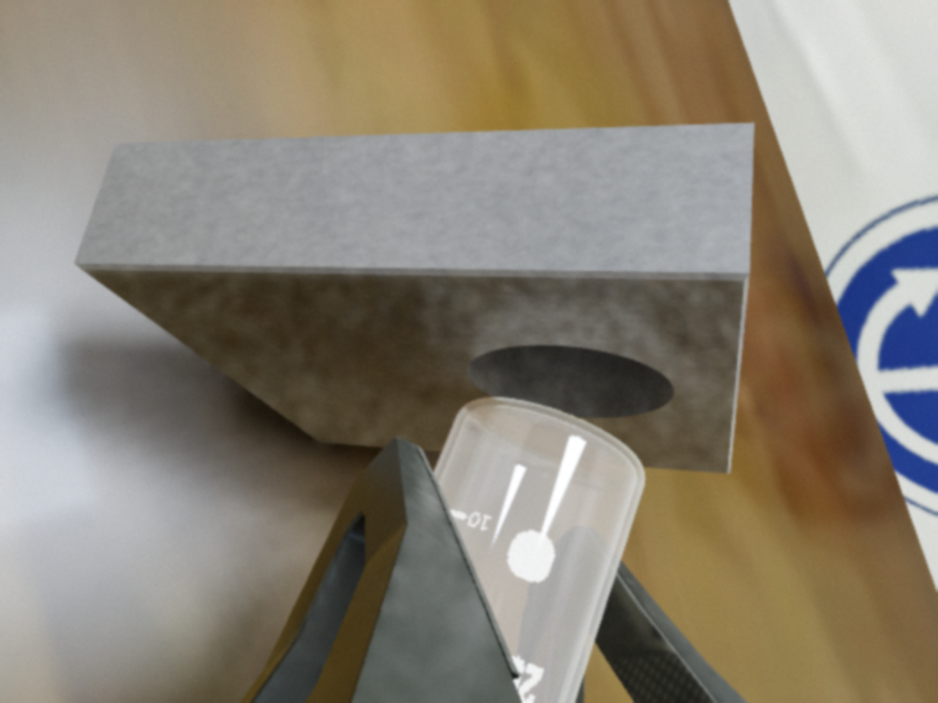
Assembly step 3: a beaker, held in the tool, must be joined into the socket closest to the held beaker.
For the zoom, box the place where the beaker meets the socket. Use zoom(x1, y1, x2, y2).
zoom(330, 240, 790, 700)
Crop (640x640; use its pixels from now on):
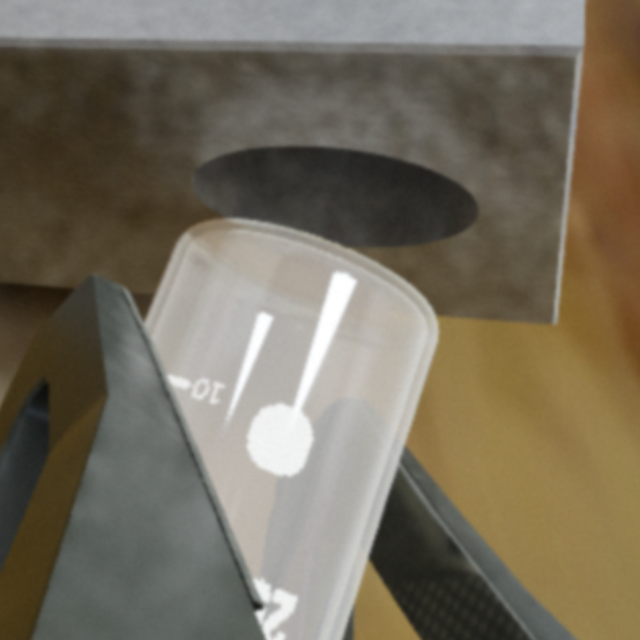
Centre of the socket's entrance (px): [332, 201]
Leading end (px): [313, 269]
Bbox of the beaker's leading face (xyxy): [191, 210, 439, 323]
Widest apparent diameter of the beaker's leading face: 262 px
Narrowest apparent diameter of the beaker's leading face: 71 px
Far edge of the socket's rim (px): [327, 244]
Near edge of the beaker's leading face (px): [316, 229]
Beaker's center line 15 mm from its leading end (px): [269, 388]
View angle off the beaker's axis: 74.4 deg
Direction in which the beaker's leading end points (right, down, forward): [0.36, -0.88, 0.32]
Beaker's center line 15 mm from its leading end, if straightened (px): [298, 395]
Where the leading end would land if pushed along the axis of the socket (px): [320, 207]
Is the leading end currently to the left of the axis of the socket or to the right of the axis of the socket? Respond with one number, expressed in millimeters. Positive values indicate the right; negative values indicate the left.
-1.4
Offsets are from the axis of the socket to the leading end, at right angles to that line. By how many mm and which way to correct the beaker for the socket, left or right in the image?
1.4 mm right
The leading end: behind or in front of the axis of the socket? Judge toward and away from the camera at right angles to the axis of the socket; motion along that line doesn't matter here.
Behind
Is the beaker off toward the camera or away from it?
away
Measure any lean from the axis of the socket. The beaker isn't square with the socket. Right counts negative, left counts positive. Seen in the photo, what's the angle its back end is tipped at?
12.9°
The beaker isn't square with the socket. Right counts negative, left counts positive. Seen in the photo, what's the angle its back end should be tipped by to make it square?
-12.9°
